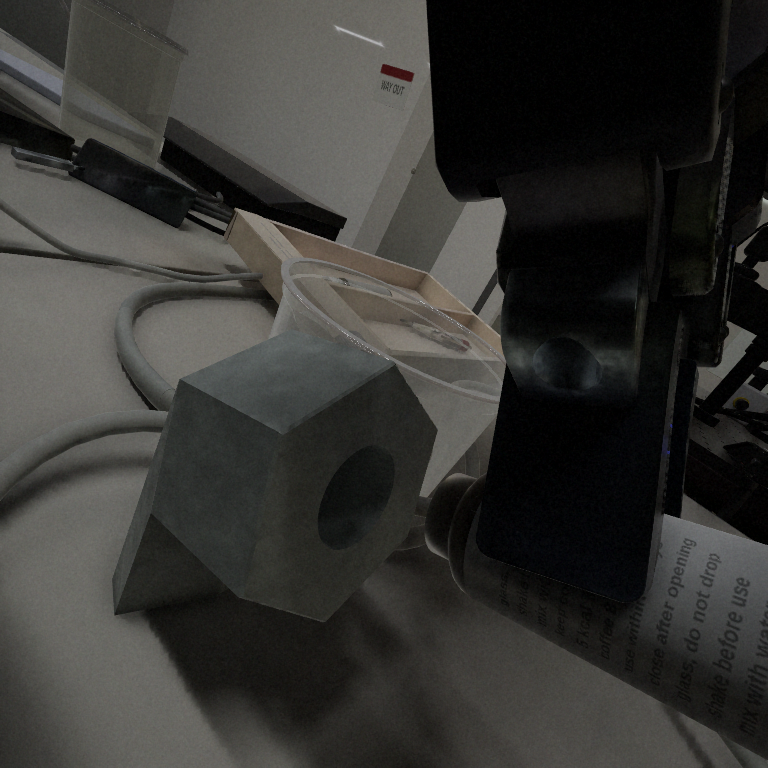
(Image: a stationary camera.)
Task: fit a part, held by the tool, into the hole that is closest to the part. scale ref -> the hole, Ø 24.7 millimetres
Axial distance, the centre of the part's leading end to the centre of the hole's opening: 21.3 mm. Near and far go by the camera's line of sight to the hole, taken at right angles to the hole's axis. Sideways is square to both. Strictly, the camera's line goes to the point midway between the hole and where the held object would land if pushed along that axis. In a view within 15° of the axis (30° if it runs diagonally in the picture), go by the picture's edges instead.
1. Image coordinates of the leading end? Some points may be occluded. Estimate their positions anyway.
(449, 513)
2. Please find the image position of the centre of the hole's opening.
(359, 497)
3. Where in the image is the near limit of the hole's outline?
(329, 482)
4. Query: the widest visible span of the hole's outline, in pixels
114 px
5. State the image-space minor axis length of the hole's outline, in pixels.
61 px
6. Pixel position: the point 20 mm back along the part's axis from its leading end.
(550, 555)
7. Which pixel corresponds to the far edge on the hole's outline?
(384, 509)
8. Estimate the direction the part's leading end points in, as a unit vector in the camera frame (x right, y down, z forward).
[-0.73, -0.16, 0.66]
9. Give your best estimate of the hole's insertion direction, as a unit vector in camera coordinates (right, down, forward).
[-0.76, -0.27, 0.59]
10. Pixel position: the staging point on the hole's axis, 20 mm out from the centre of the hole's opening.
(433, 540)
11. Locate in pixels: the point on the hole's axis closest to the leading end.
(439, 543)
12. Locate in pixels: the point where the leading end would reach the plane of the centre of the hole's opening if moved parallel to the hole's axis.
(368, 470)
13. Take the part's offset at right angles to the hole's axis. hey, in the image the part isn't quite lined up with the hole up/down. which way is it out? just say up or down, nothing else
up
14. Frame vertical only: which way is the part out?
Toward the top
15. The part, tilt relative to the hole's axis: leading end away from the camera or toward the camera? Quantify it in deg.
away, 7°
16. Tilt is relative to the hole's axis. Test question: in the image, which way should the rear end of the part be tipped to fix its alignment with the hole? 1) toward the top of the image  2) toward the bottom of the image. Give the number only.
2
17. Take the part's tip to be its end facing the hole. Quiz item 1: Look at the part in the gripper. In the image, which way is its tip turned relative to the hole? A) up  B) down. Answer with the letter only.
B
